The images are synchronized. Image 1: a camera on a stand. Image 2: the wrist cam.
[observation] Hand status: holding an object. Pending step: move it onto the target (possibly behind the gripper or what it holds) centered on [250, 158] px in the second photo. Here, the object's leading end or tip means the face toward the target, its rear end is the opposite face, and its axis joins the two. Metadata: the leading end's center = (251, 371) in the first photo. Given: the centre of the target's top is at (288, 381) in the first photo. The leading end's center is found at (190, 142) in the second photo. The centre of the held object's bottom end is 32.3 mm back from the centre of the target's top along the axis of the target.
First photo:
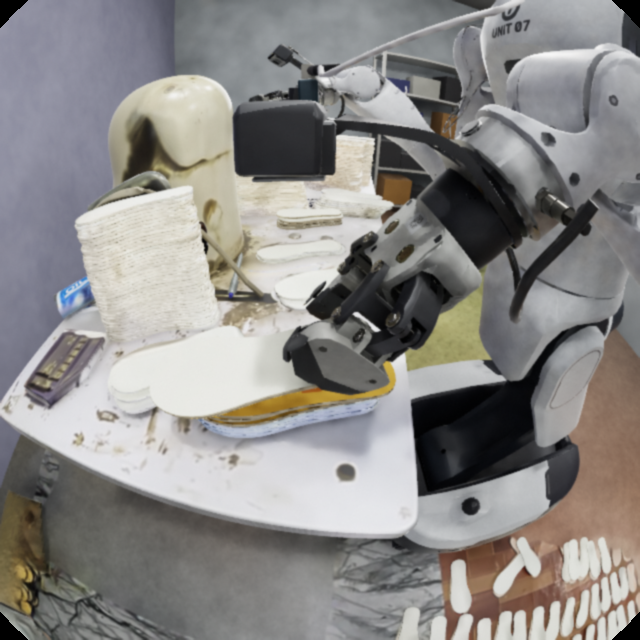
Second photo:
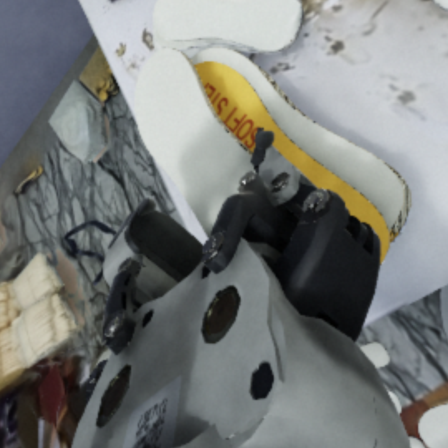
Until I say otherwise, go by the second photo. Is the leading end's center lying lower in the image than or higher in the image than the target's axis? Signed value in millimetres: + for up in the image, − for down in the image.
4

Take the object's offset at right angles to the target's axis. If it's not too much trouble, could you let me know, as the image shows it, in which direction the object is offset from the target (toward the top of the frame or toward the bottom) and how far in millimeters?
Toward the top of the frame, 4 mm

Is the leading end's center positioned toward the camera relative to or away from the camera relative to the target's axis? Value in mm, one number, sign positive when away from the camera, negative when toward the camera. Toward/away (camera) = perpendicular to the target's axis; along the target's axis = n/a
31

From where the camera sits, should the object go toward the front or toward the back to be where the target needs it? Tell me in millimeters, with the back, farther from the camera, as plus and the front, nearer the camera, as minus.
-31 mm

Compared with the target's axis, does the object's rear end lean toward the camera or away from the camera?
away

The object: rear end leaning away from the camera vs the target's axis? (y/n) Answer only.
yes
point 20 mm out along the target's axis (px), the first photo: (287, 366)
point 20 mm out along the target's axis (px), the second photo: (237, 156)
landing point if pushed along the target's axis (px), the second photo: (214, 146)
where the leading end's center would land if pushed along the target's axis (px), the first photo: (257, 395)

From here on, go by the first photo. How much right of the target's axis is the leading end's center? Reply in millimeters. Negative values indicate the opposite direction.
-29
